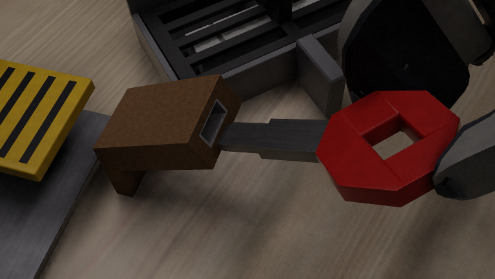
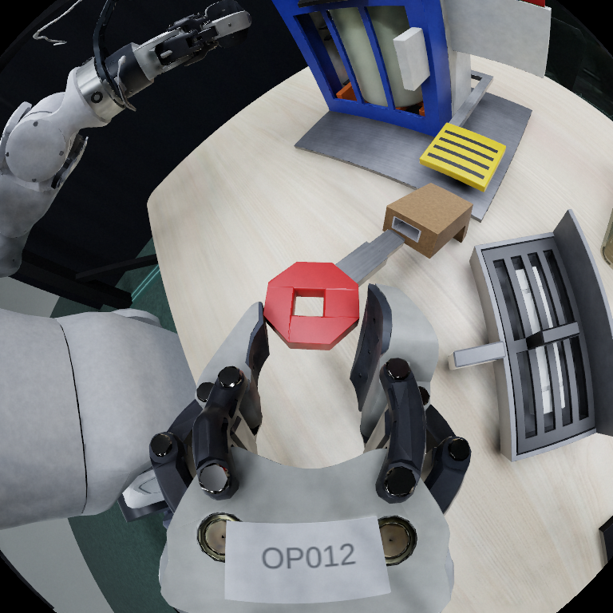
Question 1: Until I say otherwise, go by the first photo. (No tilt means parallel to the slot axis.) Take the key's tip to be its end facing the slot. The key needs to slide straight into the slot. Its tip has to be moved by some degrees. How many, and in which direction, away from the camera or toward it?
4.5 degrees, away from the camera.

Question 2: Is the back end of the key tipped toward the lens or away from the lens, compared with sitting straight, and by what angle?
Away from the lens, 4.5°

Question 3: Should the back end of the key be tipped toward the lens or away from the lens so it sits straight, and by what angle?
Toward the lens, 4.5°

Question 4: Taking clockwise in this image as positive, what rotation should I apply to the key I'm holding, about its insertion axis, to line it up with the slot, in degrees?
-6.6°

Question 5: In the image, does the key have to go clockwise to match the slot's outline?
No.

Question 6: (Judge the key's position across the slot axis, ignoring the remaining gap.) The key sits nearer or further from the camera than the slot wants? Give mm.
Further, 2.0 mm.

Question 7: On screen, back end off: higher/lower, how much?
Lower, 5.4°

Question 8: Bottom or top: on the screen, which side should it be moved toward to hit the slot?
top

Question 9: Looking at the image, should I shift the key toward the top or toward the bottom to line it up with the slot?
Shift it toward the top of the image.

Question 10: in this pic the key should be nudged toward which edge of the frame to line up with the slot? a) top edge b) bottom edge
a
